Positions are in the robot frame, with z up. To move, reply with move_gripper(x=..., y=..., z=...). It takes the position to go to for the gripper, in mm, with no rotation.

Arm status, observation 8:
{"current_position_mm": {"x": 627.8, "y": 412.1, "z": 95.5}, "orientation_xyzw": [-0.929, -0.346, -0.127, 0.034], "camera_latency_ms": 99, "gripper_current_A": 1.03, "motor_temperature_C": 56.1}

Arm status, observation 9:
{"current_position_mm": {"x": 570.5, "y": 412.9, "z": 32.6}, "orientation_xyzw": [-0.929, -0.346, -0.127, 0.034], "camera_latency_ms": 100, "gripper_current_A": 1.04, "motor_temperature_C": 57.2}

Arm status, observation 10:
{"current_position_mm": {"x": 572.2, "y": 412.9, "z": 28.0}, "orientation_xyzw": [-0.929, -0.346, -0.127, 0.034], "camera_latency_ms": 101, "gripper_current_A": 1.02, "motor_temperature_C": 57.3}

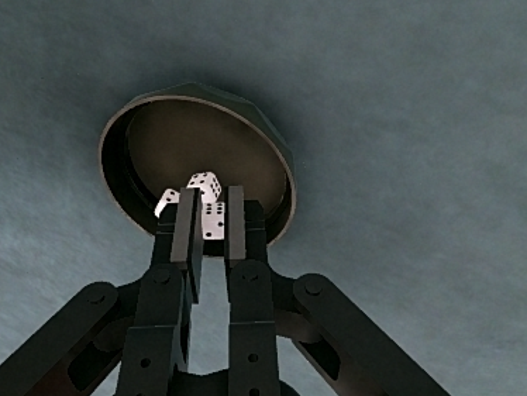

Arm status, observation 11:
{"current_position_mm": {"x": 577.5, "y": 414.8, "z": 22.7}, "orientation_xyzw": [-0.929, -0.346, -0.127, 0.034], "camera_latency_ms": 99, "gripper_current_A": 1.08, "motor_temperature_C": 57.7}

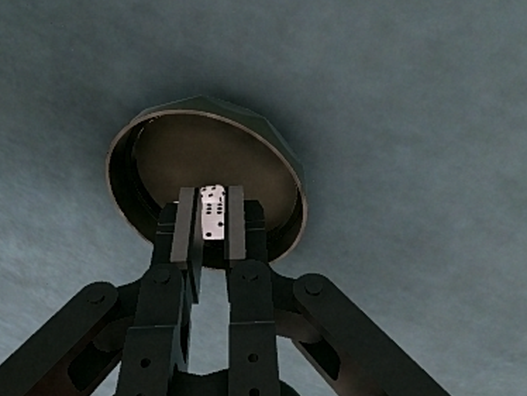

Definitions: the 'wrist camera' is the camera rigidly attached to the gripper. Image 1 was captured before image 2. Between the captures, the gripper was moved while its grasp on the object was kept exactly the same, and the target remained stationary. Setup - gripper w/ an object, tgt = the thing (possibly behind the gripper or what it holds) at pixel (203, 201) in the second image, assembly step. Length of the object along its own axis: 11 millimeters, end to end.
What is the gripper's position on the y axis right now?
414.8
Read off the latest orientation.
[-0.929, -0.346, -0.127, 0.034]
